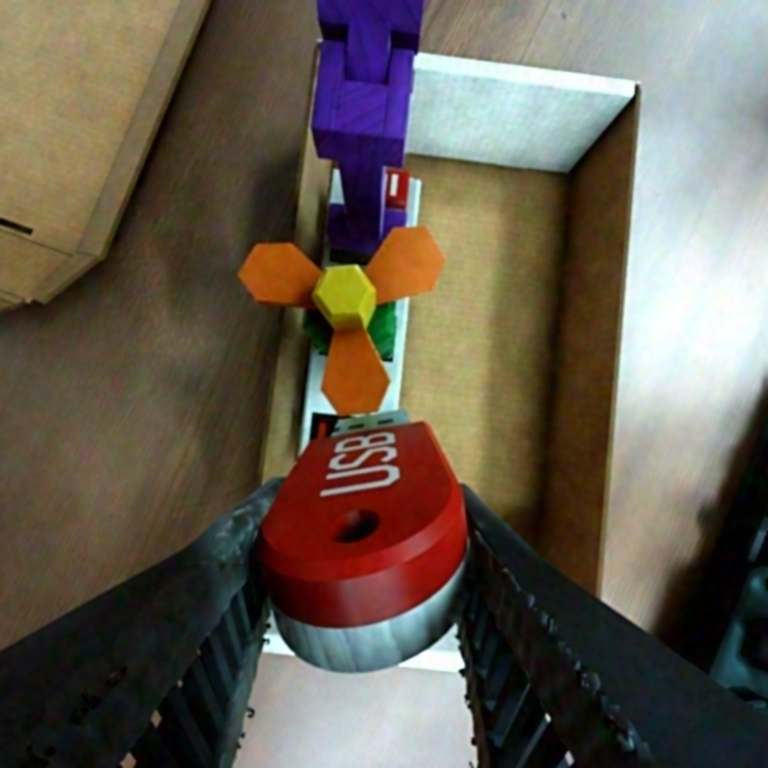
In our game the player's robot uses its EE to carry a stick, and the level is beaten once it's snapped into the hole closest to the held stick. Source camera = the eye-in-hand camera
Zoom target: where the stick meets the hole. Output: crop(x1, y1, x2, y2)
crop(220, 300, 600, 680)
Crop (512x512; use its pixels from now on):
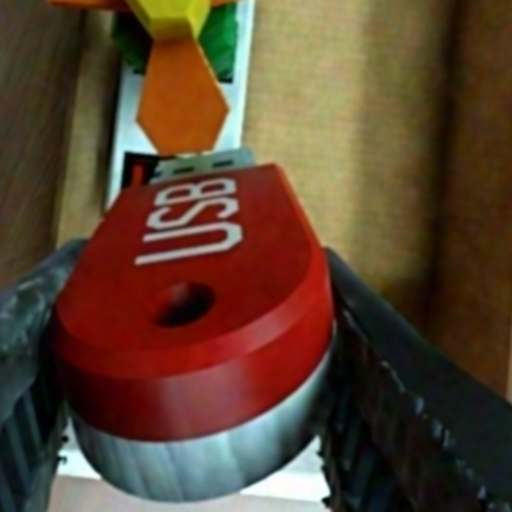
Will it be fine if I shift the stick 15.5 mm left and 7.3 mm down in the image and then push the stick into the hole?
No. Tilt the stick's rear end 13° up in the image, pivoting on its leading end. Twist it 16° clockwise, as seen from its rear end. Then make that move, and push it straight in.
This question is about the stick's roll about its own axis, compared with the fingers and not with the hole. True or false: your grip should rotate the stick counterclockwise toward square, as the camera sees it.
False
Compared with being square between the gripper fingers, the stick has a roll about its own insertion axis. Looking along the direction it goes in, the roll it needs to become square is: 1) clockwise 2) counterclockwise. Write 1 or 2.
1
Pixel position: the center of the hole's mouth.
(171, 181)
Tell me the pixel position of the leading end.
(207, 169)
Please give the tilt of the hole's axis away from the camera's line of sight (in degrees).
8°
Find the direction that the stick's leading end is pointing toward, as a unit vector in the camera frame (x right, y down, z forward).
[-0.01, -0.17, 0.98]
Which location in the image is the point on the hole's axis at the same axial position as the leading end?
(165, 189)
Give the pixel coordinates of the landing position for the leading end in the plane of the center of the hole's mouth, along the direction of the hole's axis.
(208, 164)
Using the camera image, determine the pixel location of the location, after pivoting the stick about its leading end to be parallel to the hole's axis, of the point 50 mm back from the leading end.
(205, 186)
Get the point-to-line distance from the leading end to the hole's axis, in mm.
17.1 mm
